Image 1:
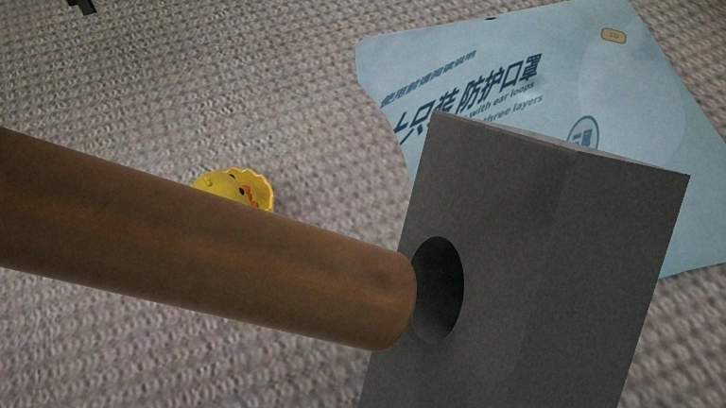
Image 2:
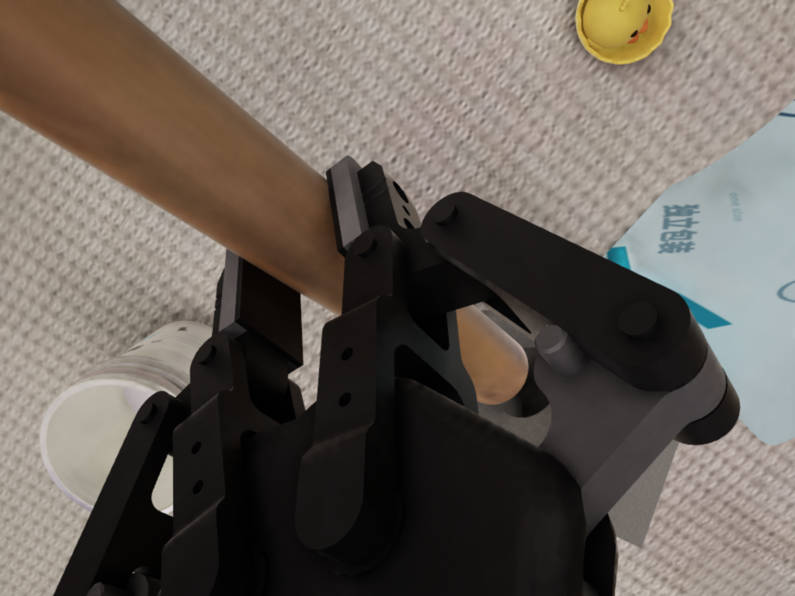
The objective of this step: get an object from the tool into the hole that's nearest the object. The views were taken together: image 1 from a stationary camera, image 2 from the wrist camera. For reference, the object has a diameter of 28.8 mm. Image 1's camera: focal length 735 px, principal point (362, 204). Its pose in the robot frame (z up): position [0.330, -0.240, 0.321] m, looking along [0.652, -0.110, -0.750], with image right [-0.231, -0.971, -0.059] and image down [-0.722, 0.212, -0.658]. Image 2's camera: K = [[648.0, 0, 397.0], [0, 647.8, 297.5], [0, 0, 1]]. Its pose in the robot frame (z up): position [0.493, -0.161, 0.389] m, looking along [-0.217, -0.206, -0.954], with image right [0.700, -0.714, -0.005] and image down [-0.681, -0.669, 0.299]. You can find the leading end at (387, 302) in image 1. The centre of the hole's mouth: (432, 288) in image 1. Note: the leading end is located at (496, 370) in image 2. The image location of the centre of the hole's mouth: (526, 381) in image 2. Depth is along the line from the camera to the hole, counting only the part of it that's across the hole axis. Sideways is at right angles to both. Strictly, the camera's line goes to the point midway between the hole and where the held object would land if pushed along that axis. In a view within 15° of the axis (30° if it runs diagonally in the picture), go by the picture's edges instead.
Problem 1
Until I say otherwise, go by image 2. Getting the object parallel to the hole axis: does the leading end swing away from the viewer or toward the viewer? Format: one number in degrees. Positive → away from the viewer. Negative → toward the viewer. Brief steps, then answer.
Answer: If it were straight, the object would be seen about 40° from end-on
It's seen about 29° from end-on
Its rear end leans 40 - 29 = 11° toward the viewer, so its leading end points away from the viewer
So: -11
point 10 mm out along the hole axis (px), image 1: (403, 286)
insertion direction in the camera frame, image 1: [0.88, 0.13, 0.46]
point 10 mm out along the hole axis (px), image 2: (513, 372)
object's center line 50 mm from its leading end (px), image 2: (437, 328)
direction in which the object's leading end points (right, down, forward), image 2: [0.52, 0.38, 0.76]
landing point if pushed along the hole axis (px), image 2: (515, 384)
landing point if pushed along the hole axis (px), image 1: (433, 305)

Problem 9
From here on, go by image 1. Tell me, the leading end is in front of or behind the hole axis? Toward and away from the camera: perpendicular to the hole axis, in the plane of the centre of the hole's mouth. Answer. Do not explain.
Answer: in front

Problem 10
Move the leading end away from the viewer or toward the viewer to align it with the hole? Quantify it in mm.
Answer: away, 0.9 mm

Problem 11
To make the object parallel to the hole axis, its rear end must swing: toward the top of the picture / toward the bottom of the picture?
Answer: down
